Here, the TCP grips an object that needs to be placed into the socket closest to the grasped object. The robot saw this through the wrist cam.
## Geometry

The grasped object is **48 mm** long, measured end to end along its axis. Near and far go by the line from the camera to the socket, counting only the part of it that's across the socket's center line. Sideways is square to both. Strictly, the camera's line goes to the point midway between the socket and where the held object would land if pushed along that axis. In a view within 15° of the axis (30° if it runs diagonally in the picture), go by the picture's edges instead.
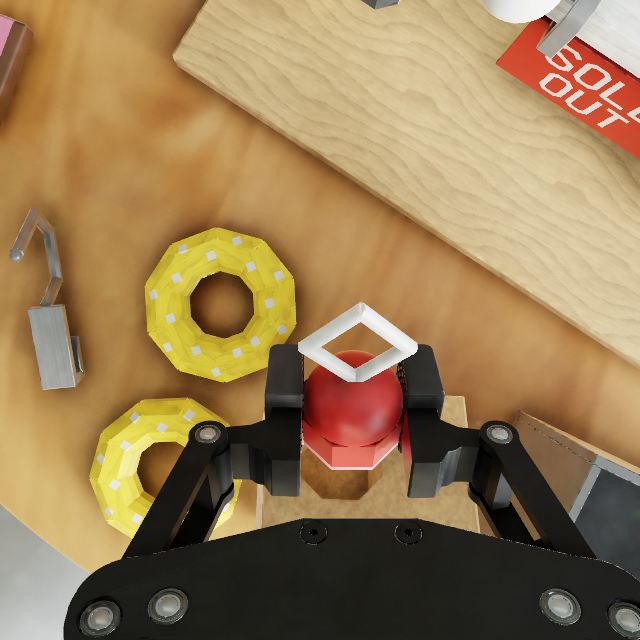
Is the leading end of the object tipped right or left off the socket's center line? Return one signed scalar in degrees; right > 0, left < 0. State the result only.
8
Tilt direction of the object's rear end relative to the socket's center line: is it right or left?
left
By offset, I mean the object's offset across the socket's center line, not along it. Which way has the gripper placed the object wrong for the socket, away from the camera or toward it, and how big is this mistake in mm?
Toward the camera, 2.6 mm.
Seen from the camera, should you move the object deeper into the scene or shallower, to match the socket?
Deeper
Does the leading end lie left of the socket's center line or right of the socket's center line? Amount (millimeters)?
left, 0.4 mm
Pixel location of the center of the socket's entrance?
(339, 457)
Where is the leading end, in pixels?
(350, 426)
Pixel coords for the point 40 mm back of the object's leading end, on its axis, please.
(359, 332)
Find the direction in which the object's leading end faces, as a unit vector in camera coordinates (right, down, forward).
[0.00, 0.56, 0.83]
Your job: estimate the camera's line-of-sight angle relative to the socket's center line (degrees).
23°
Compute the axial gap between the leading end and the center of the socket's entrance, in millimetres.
25.2 mm
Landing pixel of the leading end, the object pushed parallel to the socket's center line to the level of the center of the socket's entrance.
(334, 464)
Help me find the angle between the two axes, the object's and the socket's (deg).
8°
